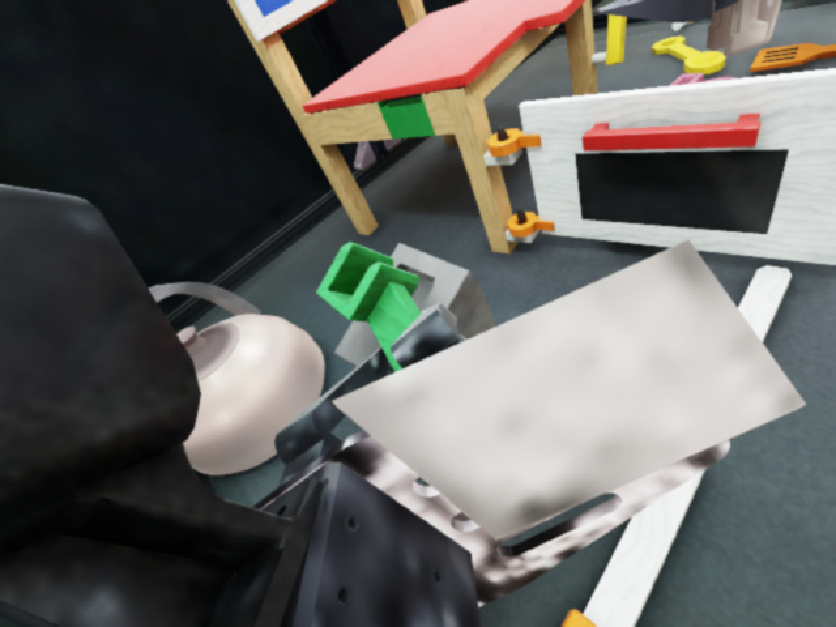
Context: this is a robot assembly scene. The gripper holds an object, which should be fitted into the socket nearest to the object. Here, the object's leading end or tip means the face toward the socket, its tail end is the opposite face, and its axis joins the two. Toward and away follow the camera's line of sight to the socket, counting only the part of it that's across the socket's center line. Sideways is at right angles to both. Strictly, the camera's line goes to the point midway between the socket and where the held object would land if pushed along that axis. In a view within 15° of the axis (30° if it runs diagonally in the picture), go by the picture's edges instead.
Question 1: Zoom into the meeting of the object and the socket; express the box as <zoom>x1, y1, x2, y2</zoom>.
<zoom>310, 210, 500, 400</zoom>
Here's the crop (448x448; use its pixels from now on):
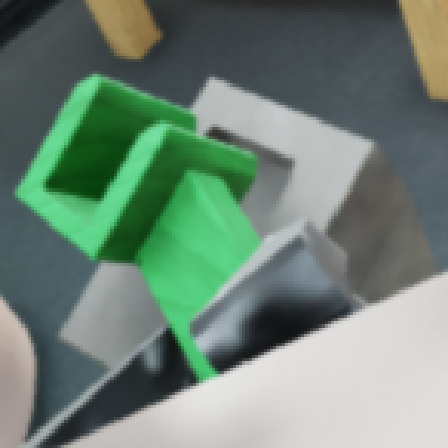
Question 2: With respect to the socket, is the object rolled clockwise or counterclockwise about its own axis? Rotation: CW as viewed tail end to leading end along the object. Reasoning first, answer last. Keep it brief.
Across its leading end, its midline runs from [163, 243] to [226, 136]
Matched to the socket, that would run from [171, 248] to [218, 131]
So it's rolled about 10° clockwise
=> clockwise
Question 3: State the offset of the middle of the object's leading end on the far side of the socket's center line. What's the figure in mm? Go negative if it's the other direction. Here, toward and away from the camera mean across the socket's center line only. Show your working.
Leading end at [194, 190], socket at [217, 202]
Gap along the axis ≈ 15.3 mm
Pushed straight in, it lands at [222, 214]
Its miss has a component of 11.5 px to the near side
Scale that way ≈ 3.52 px/mm
Offset = 11.5 / 3.52 = 3.3 mm
=> -3.3
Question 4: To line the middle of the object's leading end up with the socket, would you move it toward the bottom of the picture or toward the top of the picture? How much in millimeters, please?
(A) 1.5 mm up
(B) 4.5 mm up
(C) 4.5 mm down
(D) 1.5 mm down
A
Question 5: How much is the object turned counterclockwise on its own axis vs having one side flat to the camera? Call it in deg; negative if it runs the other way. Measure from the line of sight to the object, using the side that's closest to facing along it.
-20
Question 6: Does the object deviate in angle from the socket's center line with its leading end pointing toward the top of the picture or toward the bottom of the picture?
up
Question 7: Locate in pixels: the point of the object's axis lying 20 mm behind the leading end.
[146, 178]
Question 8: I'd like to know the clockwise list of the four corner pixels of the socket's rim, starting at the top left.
[207, 122], [300, 162], [228, 288], [138, 240]
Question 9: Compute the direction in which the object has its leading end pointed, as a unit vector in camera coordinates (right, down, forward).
[0.45, 0.08, 0.89]
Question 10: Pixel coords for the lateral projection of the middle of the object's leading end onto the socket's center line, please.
[190, 177]
